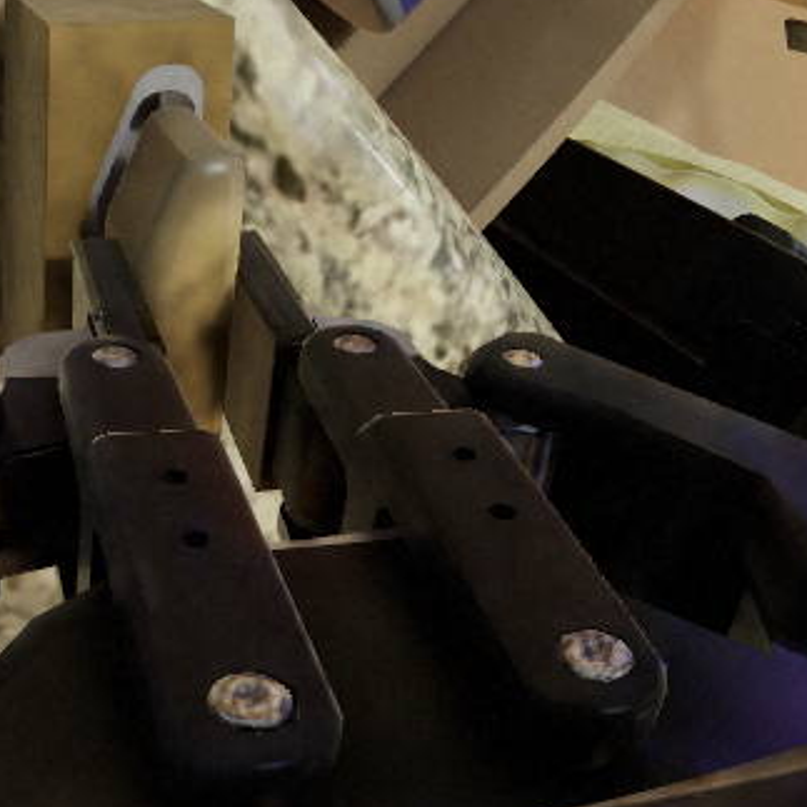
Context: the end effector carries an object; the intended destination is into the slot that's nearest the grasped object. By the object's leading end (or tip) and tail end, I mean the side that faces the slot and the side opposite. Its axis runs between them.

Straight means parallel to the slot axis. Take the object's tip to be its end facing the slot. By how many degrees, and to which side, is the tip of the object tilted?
7° to the right
